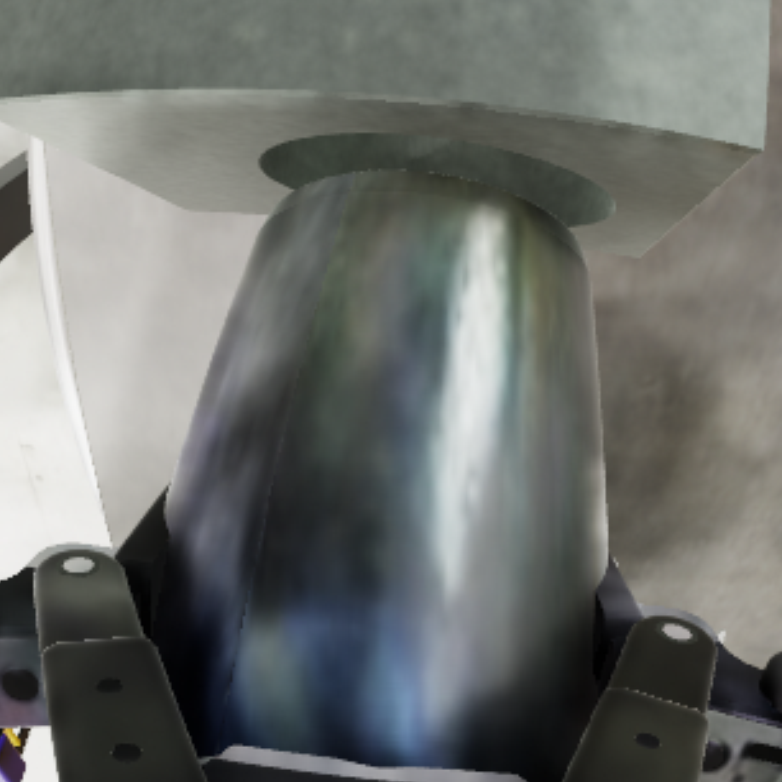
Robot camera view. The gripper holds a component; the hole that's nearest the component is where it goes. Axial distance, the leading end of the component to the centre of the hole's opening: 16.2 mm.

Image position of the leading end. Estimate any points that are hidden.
(424, 252)
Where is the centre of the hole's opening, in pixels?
(436, 188)
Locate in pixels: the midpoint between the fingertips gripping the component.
(379, 535)
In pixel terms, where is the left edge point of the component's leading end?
(266, 234)
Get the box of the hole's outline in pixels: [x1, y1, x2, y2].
[259, 133, 614, 228]
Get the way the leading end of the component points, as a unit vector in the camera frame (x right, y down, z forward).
[0.11, -0.98, 0.16]
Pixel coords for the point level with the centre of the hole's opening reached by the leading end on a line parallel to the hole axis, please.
(436, 169)
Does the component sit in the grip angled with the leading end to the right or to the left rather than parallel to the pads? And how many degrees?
0.4 deg right
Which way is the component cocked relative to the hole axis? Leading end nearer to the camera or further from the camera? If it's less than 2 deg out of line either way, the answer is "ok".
further
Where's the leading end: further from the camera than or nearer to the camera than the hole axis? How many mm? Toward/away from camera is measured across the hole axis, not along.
Can't tell exactly from this view: somewhere between 19 mm nearer and 8 mm nearer. A closer look or another angle would help.
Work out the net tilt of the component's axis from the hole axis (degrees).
17.1
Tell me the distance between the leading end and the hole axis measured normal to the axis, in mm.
16
